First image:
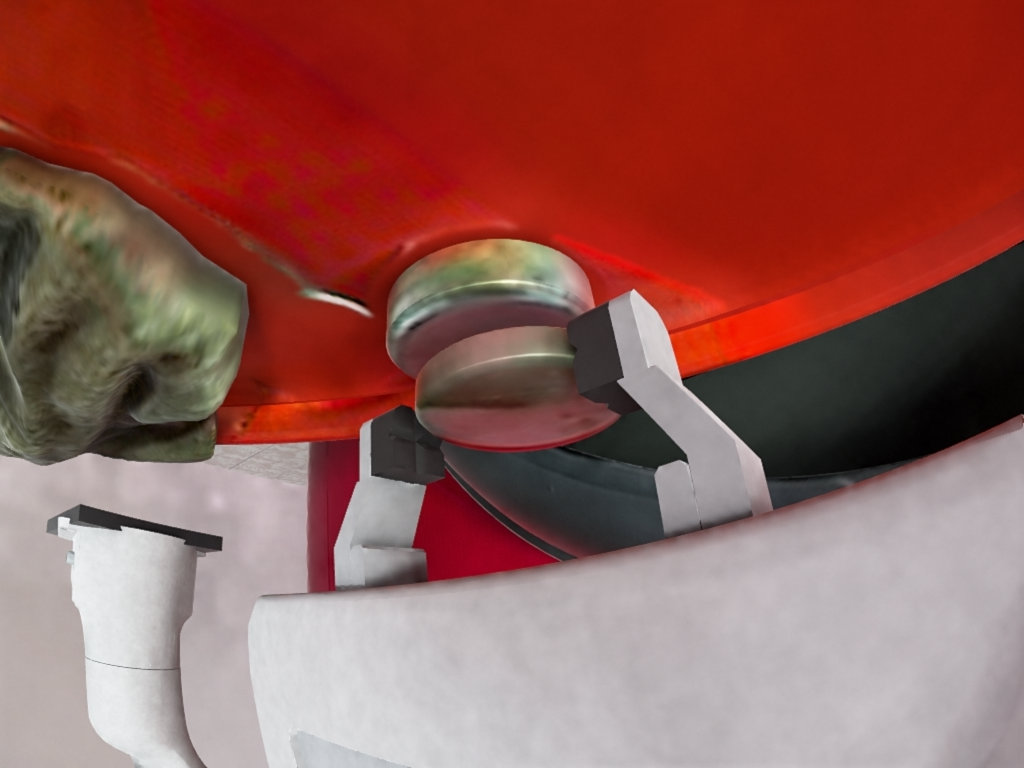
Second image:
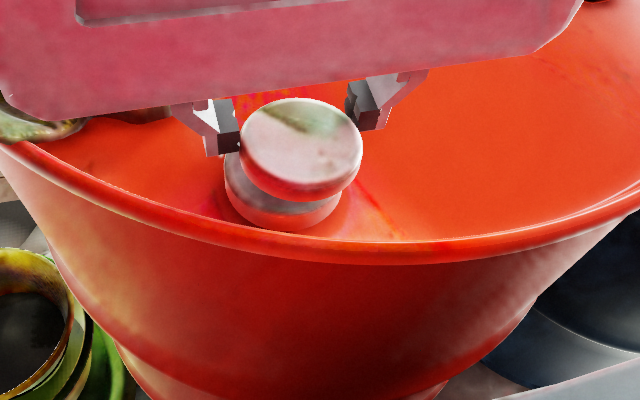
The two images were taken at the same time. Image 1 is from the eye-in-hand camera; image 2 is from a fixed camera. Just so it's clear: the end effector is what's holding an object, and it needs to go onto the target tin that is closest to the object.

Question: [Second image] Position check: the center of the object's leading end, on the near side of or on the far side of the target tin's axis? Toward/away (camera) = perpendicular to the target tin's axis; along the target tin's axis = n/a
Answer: Near side

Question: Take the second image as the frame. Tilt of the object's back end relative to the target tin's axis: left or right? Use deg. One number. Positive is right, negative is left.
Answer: -1

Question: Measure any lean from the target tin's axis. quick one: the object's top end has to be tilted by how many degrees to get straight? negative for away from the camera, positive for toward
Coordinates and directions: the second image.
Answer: +3°

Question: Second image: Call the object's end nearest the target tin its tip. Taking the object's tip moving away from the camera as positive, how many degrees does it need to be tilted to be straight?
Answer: 3°

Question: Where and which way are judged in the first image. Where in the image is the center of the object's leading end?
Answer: (522, 384)

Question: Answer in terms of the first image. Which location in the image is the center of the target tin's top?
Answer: (493, 348)

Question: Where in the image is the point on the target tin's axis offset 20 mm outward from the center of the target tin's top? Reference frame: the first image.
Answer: (500, 419)

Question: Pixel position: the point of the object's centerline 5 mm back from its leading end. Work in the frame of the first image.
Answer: (524, 402)

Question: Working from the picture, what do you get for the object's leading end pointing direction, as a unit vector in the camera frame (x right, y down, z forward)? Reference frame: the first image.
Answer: [-0.07, -0.88, 0.47]

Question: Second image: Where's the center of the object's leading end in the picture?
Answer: (300, 153)

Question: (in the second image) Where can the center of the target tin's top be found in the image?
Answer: (285, 163)

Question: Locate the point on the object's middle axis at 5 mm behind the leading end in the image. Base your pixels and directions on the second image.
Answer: (301, 145)

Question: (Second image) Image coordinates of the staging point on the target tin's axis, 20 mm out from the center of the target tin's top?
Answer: (287, 137)

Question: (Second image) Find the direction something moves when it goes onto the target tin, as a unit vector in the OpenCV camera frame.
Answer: [-0.09, 0.53, 0.85]

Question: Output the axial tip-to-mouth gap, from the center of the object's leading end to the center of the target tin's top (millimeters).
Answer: 11.5 mm

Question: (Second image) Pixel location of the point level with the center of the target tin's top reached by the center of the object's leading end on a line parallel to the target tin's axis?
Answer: (298, 168)

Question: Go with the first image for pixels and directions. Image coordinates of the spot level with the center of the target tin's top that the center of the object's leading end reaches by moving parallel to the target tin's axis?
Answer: (518, 345)
